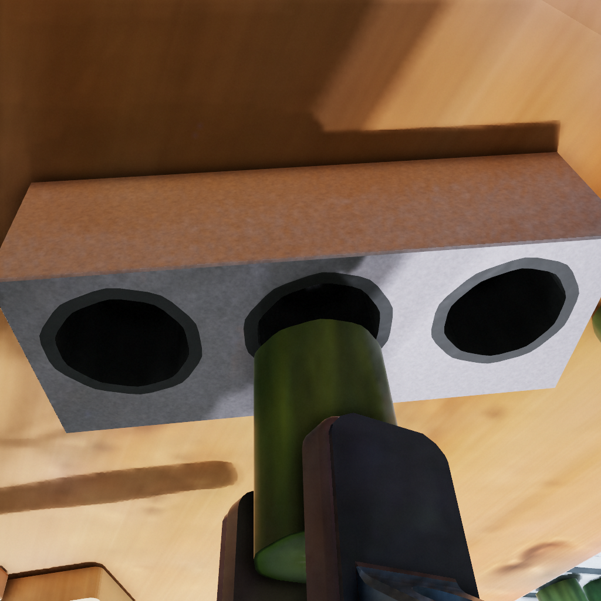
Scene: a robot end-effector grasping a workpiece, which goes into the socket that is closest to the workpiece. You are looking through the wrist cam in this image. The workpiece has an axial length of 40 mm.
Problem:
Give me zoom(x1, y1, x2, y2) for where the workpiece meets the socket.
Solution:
zoom(180, 210, 450, 480)
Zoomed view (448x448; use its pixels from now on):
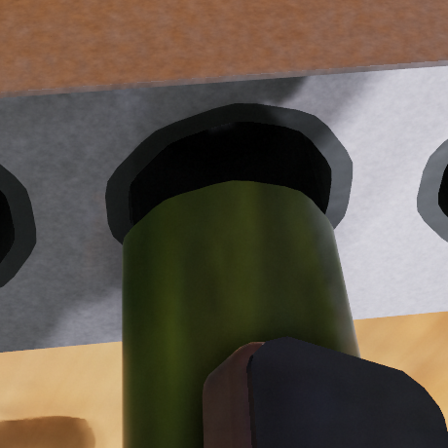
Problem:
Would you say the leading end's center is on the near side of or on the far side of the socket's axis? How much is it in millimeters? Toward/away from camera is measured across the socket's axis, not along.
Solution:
near side, 0.2 mm
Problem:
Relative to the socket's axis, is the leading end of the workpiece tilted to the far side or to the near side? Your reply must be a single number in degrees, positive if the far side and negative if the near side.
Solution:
-1.4
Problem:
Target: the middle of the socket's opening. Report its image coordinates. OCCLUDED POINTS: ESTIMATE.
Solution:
[232, 199]
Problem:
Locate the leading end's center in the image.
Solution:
[230, 254]
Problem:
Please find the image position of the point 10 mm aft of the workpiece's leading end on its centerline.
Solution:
[237, 319]
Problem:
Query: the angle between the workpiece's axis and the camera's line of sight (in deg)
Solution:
51.7 deg
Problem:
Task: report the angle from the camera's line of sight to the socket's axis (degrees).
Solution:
47.0 deg
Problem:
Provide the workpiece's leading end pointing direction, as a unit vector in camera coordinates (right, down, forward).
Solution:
[-0.06, -0.71, 0.71]
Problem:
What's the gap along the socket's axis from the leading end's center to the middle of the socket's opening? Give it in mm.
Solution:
9.4 mm
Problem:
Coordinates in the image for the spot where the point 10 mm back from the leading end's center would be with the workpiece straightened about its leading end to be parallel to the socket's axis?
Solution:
[241, 317]
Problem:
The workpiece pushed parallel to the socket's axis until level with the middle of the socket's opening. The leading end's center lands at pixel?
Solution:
[220, 200]
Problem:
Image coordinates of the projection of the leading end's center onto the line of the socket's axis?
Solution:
[242, 253]
